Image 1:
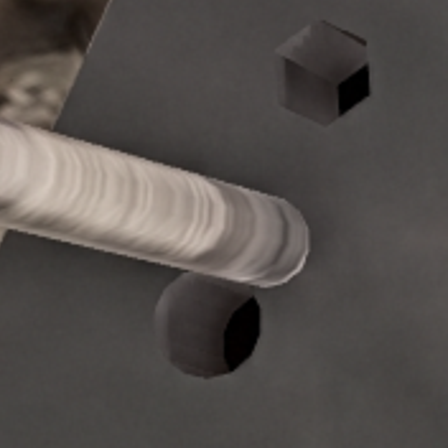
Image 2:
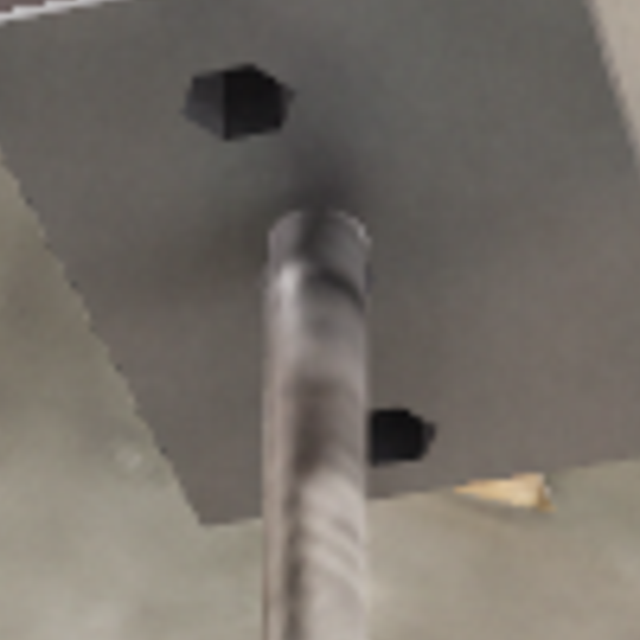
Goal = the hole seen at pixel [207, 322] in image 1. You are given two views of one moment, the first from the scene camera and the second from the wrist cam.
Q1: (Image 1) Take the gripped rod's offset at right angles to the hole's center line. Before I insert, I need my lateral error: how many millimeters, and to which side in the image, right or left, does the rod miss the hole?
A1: 5.0 mm, right

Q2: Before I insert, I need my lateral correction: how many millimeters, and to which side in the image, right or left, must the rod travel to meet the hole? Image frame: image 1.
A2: 5.0 mm, left

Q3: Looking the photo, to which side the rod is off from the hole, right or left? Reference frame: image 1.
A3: Right

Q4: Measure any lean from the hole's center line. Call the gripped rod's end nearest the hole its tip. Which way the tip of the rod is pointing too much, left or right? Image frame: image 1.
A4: It points too much to the right.

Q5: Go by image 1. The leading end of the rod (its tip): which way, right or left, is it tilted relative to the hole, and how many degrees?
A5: Right, 3°

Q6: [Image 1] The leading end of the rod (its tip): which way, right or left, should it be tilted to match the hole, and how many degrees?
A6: Left, 3°

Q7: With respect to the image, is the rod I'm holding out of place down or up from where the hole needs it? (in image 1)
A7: up

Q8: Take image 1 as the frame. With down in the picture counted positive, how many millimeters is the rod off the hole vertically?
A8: -5.7 mm

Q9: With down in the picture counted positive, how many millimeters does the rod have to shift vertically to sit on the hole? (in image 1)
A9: 5.7 mm
